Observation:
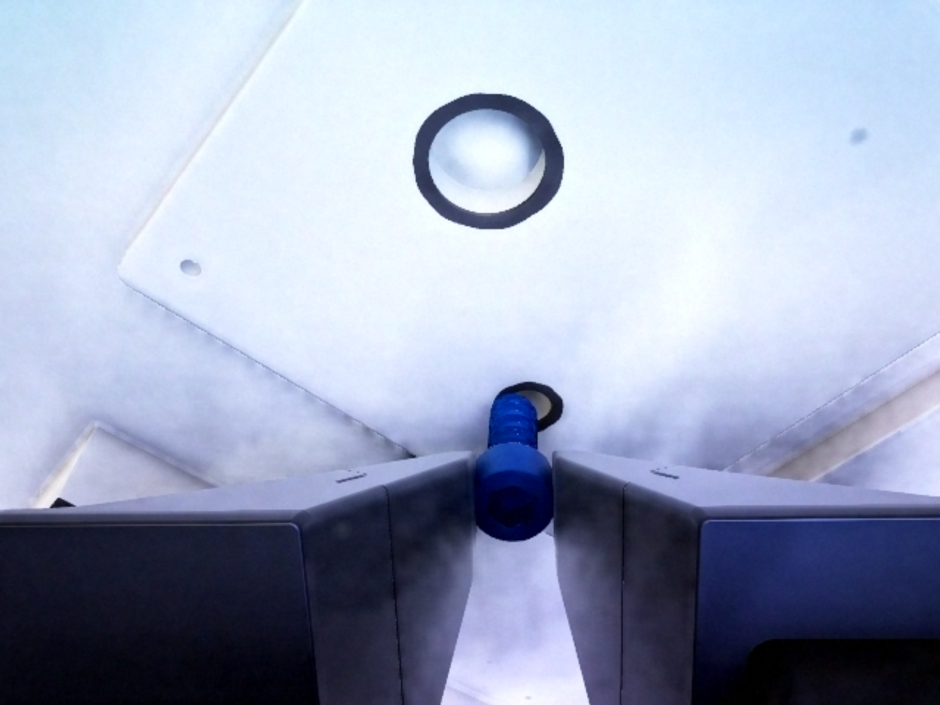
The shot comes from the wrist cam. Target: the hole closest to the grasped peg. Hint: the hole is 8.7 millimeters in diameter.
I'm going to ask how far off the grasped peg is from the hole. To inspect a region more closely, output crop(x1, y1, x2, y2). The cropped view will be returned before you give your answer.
crop(360, 370, 620, 630)
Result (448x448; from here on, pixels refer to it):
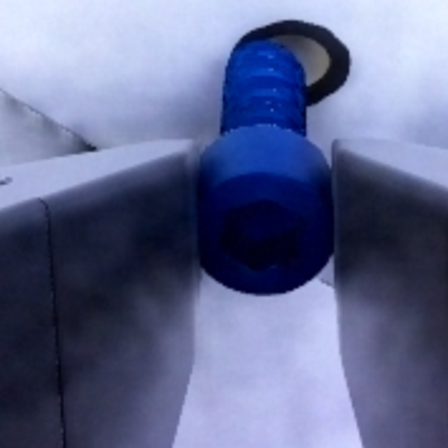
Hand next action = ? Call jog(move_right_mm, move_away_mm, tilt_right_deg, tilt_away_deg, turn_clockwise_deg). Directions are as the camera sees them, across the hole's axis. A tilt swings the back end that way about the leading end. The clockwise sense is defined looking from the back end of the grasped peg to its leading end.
jog(2.5, 2.3, 0, 16, 0)
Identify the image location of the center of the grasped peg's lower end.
(264, 75)
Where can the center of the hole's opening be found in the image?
(288, 65)
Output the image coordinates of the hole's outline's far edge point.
(289, 95)
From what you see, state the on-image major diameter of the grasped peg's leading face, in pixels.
81
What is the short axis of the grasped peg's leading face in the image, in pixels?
71
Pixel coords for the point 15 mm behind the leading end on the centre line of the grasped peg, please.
(265, 149)
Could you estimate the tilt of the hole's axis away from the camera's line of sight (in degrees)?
43
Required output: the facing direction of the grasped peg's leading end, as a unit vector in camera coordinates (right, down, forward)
[0.04, -0.40, 0.92]
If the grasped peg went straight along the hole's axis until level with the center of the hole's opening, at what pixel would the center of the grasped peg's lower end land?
(264, 49)
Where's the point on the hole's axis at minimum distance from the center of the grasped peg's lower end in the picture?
(289, 91)
